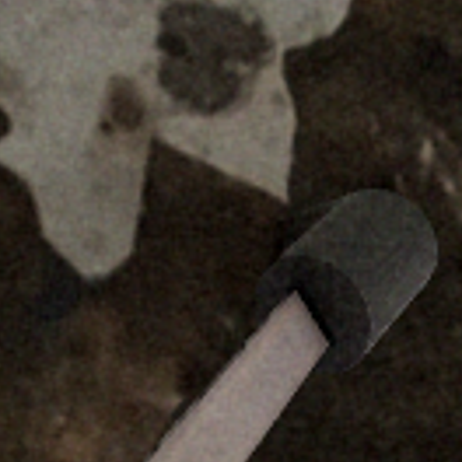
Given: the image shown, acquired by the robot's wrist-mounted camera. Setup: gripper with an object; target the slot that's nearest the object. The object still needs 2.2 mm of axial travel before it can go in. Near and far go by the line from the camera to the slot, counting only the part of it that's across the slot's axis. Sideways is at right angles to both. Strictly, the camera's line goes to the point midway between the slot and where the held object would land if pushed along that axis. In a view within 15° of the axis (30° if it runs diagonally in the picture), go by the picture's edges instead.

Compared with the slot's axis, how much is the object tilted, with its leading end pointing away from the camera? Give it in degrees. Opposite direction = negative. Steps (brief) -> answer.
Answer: If it were straight, the object would be seen about 36° from end-on
It's seen about 28° from end-on
Its rear end leans 36 - 28 = 8° nearer to the camera, so its leading end points further from the camera
=> 8
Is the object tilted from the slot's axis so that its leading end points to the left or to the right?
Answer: Left
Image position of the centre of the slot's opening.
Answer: (311, 315)
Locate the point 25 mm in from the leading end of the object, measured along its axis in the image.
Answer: (276, 360)
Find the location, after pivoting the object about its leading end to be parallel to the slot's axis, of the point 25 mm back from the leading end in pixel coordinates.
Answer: (263, 364)
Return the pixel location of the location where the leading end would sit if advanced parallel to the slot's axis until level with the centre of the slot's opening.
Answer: (311, 315)
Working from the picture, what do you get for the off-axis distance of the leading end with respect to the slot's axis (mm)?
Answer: 0.2
